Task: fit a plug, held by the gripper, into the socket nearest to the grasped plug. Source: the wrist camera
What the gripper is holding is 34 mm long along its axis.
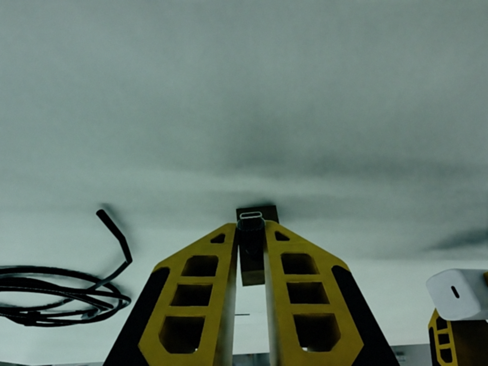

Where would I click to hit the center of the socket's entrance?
(262, 253)

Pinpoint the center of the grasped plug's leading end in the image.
(251, 250)

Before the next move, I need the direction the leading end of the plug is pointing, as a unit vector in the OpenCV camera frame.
[0.03, 0.60, 0.80]

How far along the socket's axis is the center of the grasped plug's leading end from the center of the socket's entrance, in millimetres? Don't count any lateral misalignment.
12.5 mm

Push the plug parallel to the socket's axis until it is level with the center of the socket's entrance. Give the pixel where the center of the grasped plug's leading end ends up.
(252, 260)

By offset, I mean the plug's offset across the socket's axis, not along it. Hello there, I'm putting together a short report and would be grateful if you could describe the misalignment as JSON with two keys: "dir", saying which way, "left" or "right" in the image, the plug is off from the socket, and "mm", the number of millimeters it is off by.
{"dir": "left", "mm": 5.5}

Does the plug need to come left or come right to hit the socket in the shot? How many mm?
Right, 5.5 mm

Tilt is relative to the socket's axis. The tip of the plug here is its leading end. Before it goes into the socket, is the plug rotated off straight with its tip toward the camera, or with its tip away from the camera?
It's rotated with its tip away from the camera.

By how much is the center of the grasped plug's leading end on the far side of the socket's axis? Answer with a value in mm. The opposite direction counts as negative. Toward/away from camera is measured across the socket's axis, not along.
-3.8

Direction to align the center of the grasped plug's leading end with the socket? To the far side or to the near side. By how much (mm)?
3.8 mm to the far side

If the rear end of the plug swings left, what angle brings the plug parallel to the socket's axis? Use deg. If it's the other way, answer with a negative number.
0.1
